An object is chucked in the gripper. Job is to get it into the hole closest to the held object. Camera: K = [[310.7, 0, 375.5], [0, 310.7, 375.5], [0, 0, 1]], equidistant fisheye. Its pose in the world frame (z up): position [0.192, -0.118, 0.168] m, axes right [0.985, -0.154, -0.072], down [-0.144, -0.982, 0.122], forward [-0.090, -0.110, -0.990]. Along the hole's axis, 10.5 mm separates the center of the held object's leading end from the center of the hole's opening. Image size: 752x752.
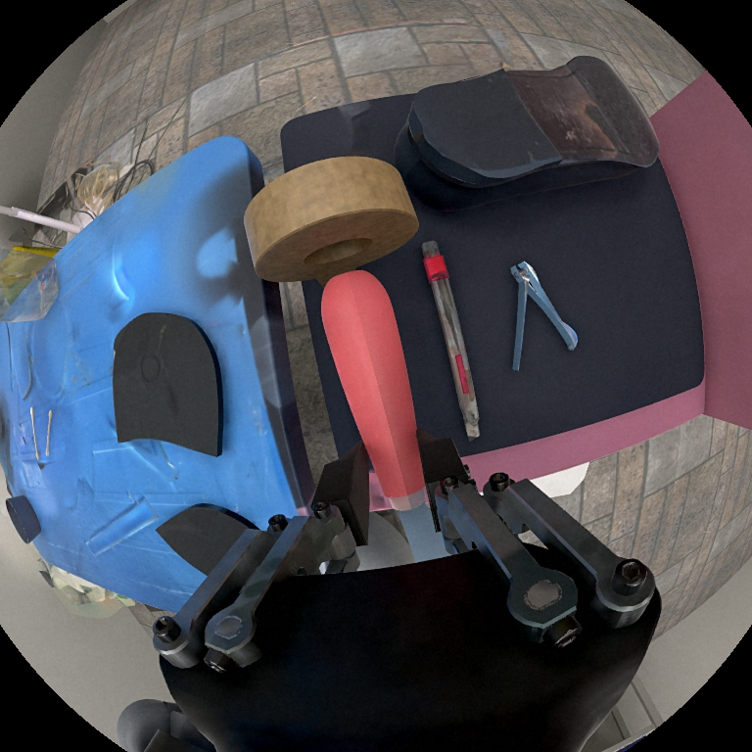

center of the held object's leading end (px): (346, 275)
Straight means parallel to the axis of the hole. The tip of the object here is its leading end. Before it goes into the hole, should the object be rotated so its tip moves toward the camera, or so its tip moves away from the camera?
It should be rotated so its tip moves toward the camera.
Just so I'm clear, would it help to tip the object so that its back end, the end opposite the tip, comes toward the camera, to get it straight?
No
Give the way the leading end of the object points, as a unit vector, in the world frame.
[-0.13, 0.99, -0.04]
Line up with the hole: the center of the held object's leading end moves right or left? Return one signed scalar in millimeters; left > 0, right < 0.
0.3
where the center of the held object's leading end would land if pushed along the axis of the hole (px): (340, 254)
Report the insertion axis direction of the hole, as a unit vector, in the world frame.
[-0.14, 0.99, 0.00]
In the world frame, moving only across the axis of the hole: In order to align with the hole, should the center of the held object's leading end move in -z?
no
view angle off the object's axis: 74.1 degrees
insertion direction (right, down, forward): [-0.29, -0.95, -0.10]
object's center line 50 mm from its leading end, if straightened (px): (379, 381)
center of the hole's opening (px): (338, 251)
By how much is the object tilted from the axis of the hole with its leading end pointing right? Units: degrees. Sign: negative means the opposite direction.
0.7
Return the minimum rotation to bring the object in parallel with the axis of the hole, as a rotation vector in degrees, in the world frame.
[2, 0, 1]
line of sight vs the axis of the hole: 71.6 degrees
